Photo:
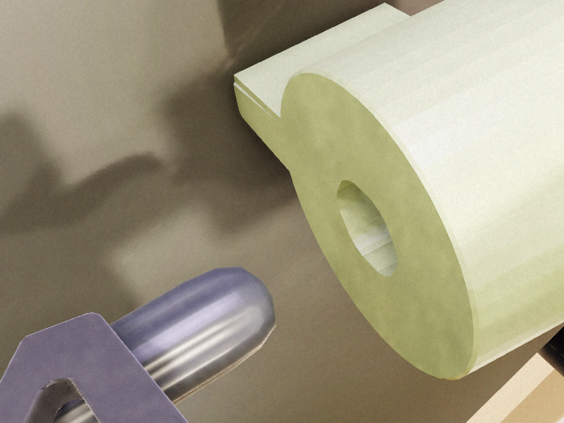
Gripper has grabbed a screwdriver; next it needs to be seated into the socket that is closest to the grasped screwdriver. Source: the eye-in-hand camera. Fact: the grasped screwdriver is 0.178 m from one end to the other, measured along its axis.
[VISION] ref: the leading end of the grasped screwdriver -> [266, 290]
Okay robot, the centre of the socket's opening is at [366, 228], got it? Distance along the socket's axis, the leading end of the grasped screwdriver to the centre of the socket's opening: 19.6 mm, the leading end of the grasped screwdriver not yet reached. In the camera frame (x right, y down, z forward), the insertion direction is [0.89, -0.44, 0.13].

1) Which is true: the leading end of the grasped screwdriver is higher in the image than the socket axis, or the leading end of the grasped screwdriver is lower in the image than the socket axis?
Lower

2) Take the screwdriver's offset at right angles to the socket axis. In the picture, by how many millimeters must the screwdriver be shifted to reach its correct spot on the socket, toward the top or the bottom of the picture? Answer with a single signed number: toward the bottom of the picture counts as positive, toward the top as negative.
-1.6 mm

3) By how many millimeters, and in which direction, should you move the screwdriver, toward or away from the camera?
5.0 mm toward the camera

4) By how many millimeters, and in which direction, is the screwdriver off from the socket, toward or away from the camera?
5.0 mm away from the camera

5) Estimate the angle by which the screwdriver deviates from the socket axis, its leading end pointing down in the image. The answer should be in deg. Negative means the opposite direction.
-3.8

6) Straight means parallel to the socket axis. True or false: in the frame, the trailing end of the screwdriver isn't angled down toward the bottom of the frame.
False

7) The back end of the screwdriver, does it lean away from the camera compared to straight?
Yes

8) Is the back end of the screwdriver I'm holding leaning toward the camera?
No.
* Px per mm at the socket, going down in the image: 5.8
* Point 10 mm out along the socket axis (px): [316, 254]
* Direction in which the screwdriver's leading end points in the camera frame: [0.86, -0.51, 0.07]
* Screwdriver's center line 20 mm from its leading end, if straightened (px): [165, 342]
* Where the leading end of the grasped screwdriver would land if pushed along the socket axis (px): [361, 241]
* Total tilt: 5.1°
